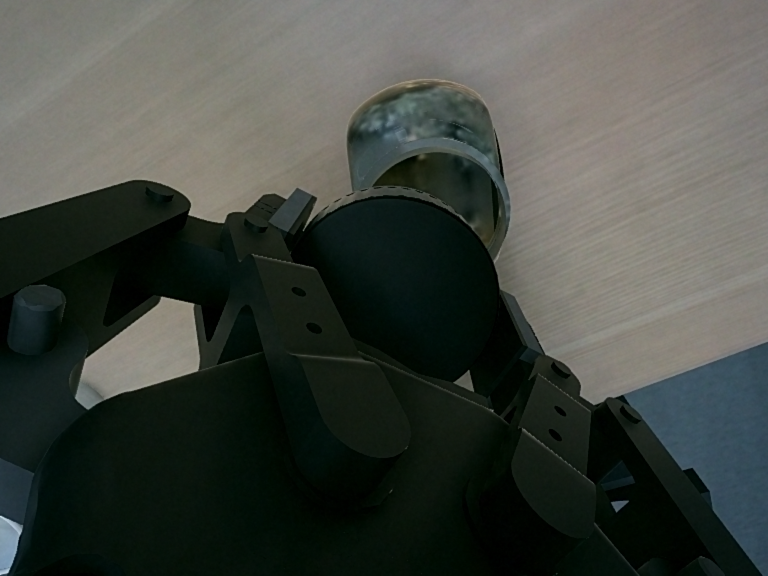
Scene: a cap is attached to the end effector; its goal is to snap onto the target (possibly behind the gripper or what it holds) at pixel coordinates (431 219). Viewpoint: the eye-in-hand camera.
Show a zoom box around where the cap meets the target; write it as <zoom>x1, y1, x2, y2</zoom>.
<zoom>130, 40, 550, 460</zoom>
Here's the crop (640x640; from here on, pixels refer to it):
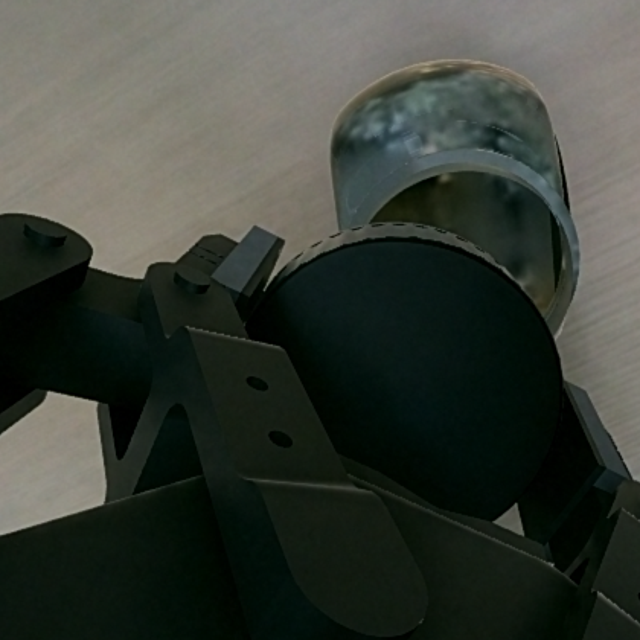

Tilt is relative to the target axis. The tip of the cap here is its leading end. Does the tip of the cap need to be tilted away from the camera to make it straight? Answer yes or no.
no

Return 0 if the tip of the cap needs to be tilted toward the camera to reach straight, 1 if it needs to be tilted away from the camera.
0

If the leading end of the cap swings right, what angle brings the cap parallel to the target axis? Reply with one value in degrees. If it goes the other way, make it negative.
4

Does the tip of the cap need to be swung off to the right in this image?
Yes.

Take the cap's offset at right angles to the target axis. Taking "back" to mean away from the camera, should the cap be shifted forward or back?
forward

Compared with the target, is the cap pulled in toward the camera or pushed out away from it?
Pushed out

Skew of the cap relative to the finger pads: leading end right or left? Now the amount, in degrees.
0°

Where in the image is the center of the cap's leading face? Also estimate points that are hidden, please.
x=392, y=374

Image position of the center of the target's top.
x=459, y=273

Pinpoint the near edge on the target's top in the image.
x=446, y=149

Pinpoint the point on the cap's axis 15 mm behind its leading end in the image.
x=396, y=399

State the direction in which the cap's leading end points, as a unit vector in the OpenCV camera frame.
[-0.04, -0.32, 0.95]

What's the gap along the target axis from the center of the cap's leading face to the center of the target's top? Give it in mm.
41 mm

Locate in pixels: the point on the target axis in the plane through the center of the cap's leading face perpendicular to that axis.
x=476, y=339

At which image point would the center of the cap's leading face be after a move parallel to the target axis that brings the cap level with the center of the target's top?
x=392, y=303

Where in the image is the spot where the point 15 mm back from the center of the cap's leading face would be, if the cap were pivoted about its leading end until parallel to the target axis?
x=392, y=410
